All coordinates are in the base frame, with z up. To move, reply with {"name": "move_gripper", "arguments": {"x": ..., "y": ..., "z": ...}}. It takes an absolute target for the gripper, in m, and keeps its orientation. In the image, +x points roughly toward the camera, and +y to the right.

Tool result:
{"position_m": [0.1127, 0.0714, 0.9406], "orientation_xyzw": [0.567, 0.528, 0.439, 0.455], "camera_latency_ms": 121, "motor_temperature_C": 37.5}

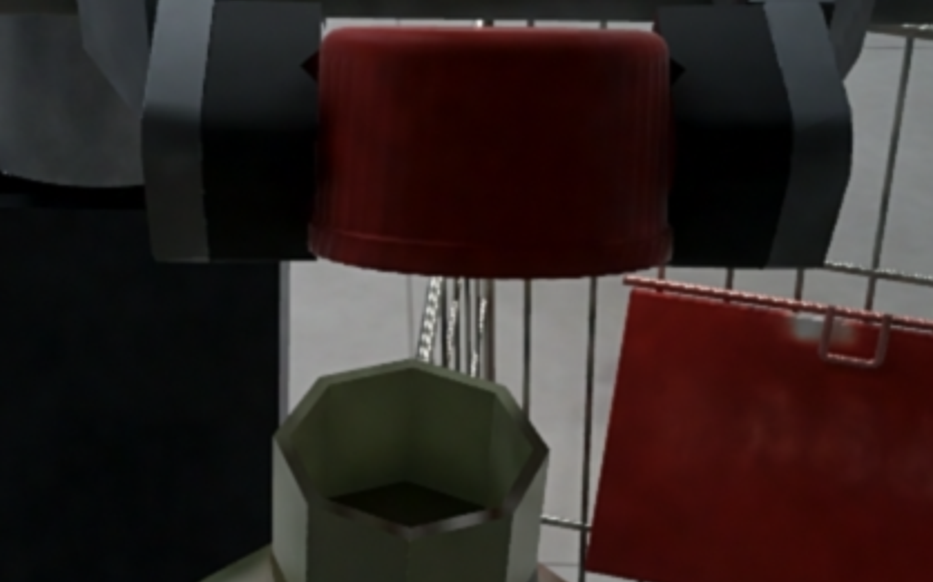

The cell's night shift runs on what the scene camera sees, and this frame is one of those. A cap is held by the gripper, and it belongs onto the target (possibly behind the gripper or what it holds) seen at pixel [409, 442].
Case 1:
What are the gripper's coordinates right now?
[0.1127, 0.0714, 0.9406]

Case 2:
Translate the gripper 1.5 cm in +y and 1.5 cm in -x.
{"name": "move_gripper", "arguments": {"x": 0.0977, "y": 0.0864, "z": 0.9406}}

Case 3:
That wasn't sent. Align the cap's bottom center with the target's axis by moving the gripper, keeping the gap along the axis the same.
{"name": "move_gripper", "arguments": {"x": 0.1126, "y": 0.0656, "z": 0.9406}}
